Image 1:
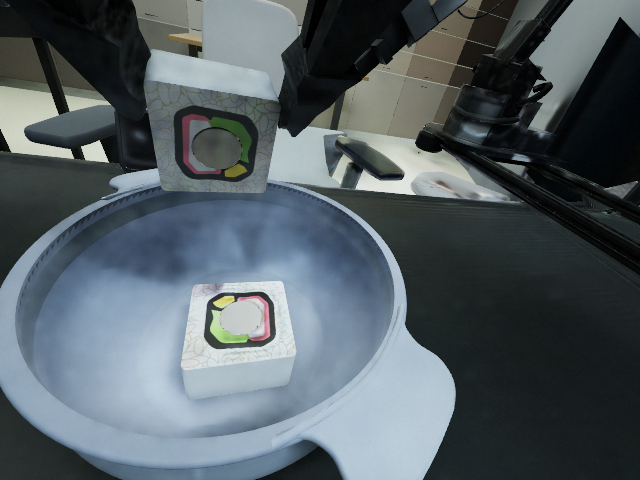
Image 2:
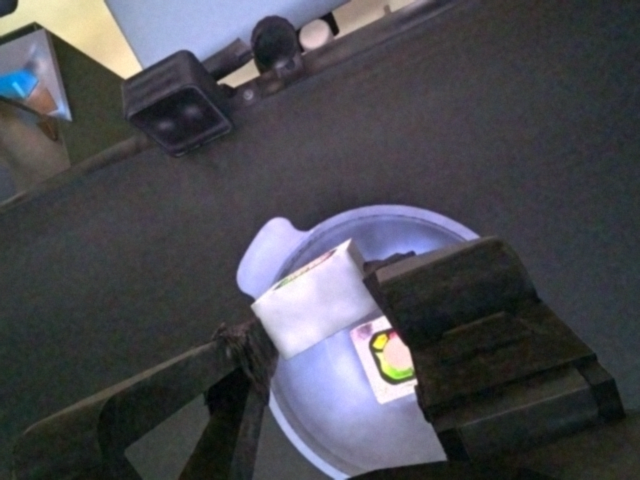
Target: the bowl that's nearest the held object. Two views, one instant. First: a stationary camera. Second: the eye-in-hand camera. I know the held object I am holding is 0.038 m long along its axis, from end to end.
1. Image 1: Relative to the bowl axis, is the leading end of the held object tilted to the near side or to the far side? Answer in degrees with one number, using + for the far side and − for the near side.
14
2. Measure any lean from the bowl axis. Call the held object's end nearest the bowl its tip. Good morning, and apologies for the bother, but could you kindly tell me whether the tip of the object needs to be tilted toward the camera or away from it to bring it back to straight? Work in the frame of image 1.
Toward
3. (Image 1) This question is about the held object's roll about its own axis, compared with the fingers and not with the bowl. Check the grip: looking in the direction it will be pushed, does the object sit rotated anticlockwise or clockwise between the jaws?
It sits rotated anticlockwise between the jaws.
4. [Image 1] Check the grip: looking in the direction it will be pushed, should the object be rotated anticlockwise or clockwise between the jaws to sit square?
It should be rotated clockwise between the jaws.
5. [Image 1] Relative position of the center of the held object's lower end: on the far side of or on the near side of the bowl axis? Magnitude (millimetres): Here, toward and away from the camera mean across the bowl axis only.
Far side, 33 mm
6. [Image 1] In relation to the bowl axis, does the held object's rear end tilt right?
Yes
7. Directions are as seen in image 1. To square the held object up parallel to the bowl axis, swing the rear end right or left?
Left
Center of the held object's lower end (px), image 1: [215, 174]
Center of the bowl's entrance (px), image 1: [240, 249]
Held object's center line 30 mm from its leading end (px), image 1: [215, 100]
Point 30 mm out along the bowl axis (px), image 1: [241, 169]
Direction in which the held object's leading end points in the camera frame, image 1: [-0.29, 0.63, 0.72]
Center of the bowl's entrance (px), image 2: [384, 347]
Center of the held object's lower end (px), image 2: [327, 283]
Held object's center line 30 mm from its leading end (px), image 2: [317, 301]
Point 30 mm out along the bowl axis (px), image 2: [374, 360]
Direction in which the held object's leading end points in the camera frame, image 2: [0.13, -0.10, 0.99]
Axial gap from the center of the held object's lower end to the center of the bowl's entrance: 13 mm
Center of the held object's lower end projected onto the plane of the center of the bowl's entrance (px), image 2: [334, 282]
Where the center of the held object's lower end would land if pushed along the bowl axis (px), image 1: [216, 201]
